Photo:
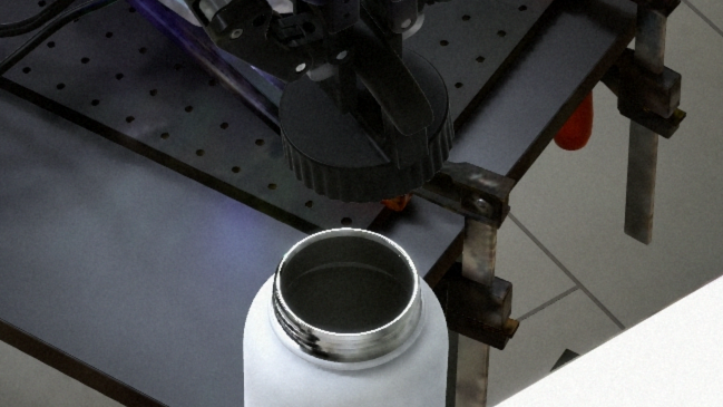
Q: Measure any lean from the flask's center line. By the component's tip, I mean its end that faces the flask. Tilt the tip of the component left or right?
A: Left
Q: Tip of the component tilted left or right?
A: Right
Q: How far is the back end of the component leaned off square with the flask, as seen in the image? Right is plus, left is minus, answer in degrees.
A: -5°
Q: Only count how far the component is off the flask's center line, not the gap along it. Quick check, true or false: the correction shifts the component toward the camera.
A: False
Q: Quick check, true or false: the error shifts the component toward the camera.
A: True
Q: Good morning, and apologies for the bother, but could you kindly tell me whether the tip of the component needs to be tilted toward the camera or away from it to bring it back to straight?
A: Toward
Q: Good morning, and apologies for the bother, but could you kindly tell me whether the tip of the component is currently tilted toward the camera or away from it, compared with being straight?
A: Away
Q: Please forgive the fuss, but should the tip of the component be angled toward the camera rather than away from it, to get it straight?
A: Yes
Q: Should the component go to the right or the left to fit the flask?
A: It should go to the left.
